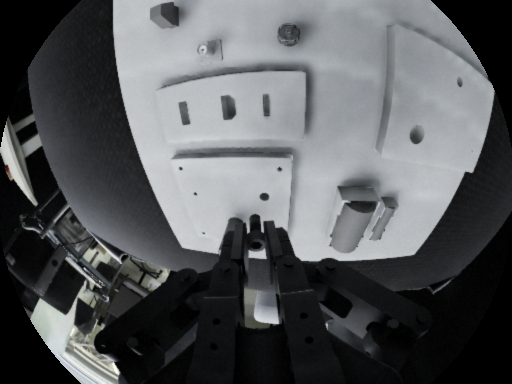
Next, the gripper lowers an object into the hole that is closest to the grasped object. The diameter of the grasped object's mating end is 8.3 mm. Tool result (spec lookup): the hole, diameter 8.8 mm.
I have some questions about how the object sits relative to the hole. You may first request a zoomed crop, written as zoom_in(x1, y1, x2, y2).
zoom_in(200, 170, 300, 270)
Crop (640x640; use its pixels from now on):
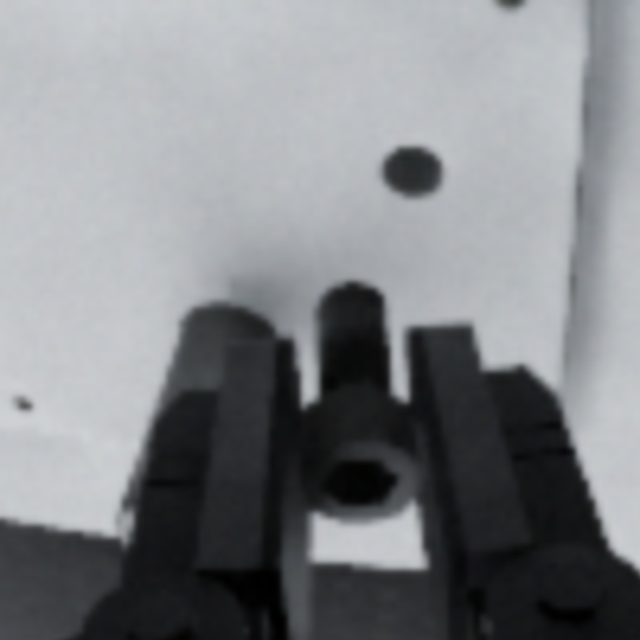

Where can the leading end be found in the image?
(350, 307)

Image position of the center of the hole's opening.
(412, 172)

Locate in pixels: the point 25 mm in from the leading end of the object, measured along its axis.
(358, 460)

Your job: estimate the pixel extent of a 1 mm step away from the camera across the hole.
5.5

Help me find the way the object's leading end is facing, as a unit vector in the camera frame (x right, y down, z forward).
[-0.04, -0.51, 0.86]

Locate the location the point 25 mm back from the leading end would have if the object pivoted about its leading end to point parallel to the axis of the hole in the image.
(314, 475)

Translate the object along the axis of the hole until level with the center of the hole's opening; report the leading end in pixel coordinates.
(384, 147)

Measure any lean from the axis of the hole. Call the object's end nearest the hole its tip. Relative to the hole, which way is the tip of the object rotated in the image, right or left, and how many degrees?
Left, 10 degrees

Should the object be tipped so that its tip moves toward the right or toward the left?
Its tip should move toward the right.

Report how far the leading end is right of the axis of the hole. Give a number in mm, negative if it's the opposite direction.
-5

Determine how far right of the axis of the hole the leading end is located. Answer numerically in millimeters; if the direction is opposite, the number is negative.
-5

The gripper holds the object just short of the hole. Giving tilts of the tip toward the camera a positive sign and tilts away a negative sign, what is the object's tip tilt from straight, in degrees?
-8°

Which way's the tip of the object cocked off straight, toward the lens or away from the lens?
Away

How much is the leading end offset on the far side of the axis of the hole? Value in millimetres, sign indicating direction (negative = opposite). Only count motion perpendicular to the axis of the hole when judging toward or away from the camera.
-3

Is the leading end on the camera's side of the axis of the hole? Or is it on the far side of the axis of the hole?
Camera's side

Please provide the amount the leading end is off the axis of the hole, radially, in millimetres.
6 mm
